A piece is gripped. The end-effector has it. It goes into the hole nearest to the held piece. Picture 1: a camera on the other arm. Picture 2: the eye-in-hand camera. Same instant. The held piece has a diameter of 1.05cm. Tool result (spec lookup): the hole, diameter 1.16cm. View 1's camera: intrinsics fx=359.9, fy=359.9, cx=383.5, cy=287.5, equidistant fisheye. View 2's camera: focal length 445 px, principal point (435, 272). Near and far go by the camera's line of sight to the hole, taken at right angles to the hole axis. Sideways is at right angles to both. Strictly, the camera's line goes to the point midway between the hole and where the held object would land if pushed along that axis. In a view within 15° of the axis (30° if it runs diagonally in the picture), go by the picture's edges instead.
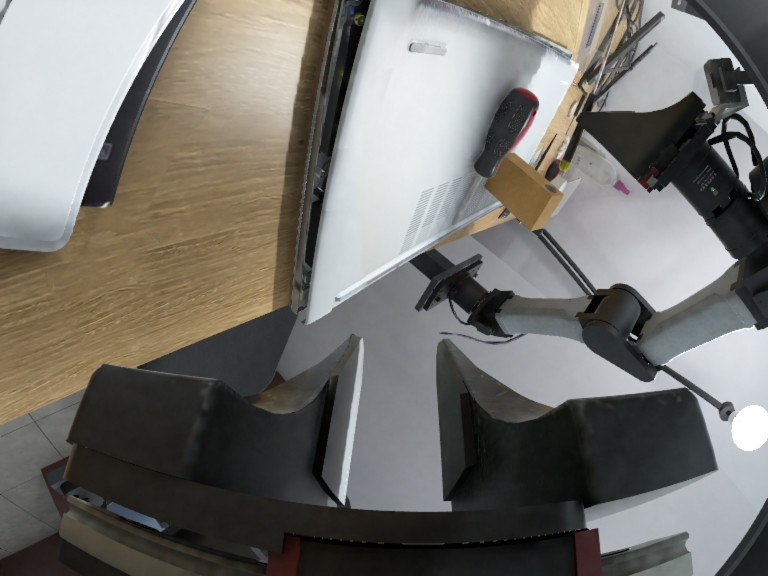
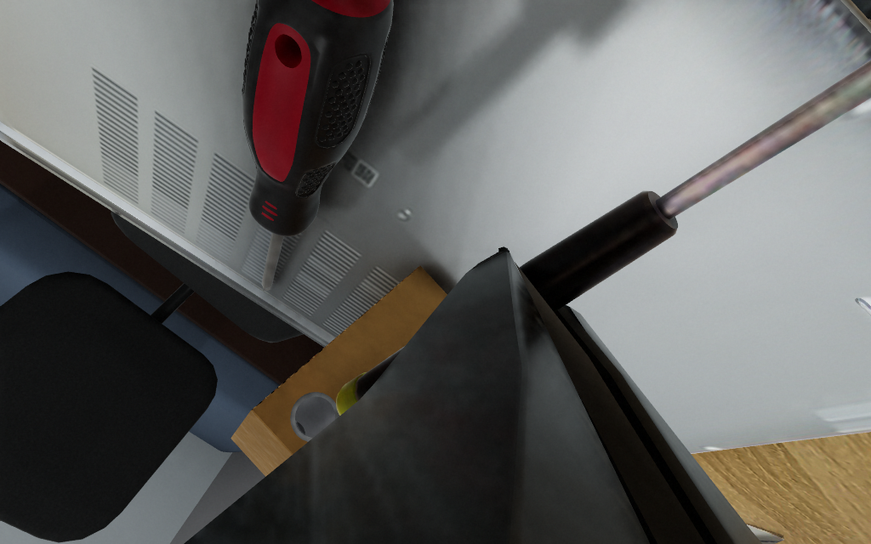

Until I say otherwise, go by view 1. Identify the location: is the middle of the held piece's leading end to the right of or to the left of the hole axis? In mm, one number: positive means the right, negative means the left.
0
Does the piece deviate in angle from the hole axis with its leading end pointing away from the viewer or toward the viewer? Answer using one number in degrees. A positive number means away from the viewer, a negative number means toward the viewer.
-6
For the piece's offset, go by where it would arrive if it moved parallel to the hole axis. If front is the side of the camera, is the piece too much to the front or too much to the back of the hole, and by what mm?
Too much to the back, 4 mm.
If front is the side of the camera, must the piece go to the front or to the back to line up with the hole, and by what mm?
To the front, 4 mm.
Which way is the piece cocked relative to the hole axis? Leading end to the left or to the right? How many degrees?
right, 7°
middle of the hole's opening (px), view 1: (551, 188)
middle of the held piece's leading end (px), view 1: (562, 170)
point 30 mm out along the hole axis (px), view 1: (564, 165)
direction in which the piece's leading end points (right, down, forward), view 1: [-0.21, 0.76, 0.62]
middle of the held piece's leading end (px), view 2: (351, 405)
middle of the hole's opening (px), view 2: (315, 416)
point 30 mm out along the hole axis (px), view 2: (348, 391)
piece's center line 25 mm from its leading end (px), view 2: (404, 372)
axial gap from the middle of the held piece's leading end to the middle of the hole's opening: 24 mm
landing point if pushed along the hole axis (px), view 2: (325, 422)
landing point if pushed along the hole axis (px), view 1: (551, 187)
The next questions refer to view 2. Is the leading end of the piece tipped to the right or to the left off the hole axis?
left
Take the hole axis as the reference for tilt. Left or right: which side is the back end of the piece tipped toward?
Right
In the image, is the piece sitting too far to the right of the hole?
Yes
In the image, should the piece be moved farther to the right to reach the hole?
No
